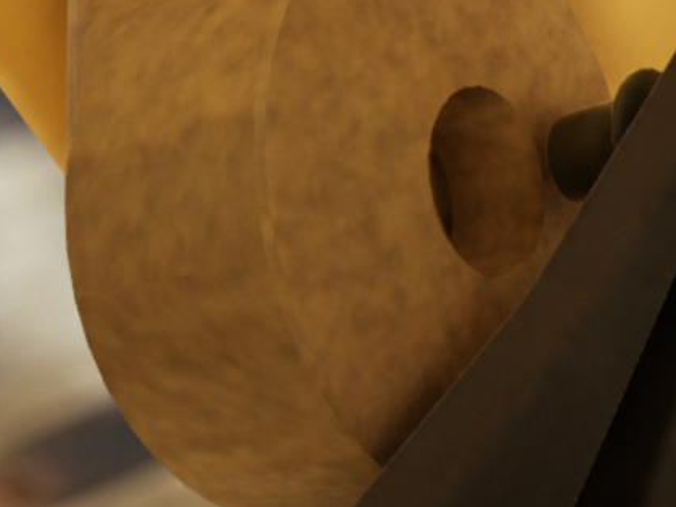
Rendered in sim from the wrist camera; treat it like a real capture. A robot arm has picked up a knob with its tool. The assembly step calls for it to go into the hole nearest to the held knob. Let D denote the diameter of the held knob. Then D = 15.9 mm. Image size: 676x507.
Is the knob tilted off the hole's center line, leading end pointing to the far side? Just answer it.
Yes
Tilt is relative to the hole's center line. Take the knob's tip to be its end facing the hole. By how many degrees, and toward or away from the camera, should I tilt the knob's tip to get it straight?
5 degrees, toward the camera.
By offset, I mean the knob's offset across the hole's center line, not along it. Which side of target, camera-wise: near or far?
Far.
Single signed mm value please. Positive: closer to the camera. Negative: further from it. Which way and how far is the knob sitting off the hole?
-11.4
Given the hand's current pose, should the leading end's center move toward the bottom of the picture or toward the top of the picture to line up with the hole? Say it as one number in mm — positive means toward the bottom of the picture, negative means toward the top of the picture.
0.2
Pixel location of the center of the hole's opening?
[490, 180]
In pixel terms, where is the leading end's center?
[573, 159]
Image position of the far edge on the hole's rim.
[541, 168]
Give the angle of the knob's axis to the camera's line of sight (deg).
55
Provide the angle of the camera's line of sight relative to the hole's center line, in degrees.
56
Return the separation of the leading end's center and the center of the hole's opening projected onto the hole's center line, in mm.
3.4
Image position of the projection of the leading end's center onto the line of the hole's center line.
[518, 174]
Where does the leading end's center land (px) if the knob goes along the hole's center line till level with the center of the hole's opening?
[547, 165]
